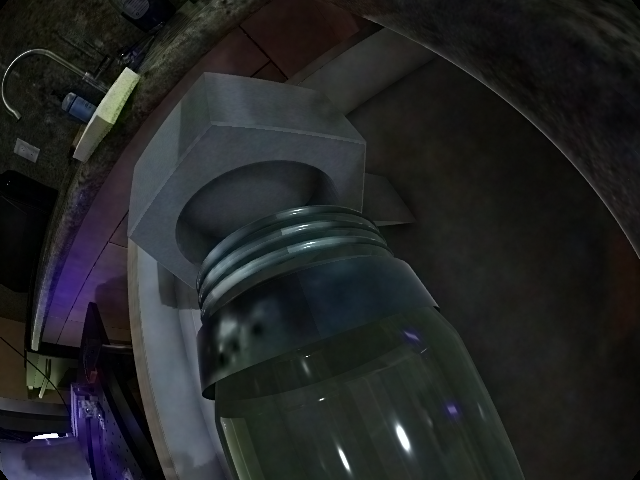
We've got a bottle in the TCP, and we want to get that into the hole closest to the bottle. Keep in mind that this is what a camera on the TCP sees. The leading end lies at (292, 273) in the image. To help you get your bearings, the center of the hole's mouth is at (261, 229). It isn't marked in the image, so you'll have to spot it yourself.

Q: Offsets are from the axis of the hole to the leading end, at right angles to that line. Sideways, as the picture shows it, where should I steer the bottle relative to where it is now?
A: Further left

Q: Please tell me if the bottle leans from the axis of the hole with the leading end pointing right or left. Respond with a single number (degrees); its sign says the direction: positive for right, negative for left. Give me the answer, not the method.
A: 1.5

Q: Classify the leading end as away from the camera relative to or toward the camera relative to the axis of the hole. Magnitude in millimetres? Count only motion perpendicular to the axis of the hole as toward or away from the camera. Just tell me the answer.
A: Toward, 8 mm

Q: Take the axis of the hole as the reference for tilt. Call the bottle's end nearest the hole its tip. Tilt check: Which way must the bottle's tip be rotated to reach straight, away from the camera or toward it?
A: The tip must be rotated 3.7° toward the camera.

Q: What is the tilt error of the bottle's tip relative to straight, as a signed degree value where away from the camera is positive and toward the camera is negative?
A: +3.7°

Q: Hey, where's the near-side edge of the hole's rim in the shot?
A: (238, 167)

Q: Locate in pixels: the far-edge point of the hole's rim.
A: (275, 266)

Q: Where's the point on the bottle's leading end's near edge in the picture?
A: (274, 210)

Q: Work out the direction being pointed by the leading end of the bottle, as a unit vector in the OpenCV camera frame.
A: [-0.34, -0.77, 0.55]

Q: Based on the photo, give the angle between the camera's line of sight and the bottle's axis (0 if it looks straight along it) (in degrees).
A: 61.3 degrees
